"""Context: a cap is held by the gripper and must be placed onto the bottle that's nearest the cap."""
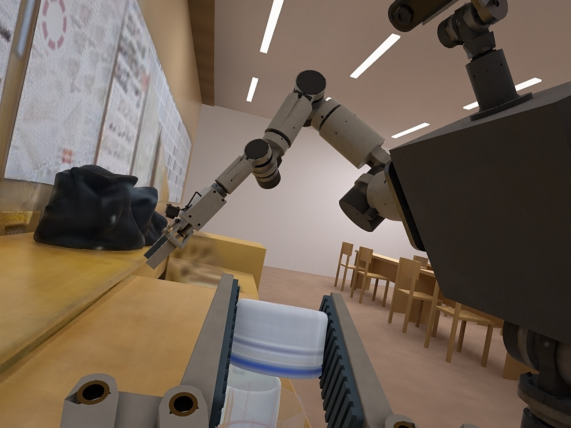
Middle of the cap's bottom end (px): (272, 366)
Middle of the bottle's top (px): (266, 399)
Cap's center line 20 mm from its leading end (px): (282, 307)
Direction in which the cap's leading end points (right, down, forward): [-0.16, 0.96, -0.22]
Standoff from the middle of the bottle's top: 12.0 mm
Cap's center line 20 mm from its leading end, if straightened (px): (283, 309)
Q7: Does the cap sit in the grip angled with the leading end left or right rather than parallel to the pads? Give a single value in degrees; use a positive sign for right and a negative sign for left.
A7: 0
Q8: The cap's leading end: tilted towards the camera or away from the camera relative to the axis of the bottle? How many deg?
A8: Towards, 12°
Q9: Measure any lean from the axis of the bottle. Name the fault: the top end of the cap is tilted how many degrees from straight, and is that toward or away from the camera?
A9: 12 degrees away from the camera
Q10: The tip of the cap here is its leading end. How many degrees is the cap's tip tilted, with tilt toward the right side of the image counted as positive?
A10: 2°
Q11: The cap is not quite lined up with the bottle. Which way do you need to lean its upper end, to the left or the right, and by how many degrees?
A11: To the right, 2°
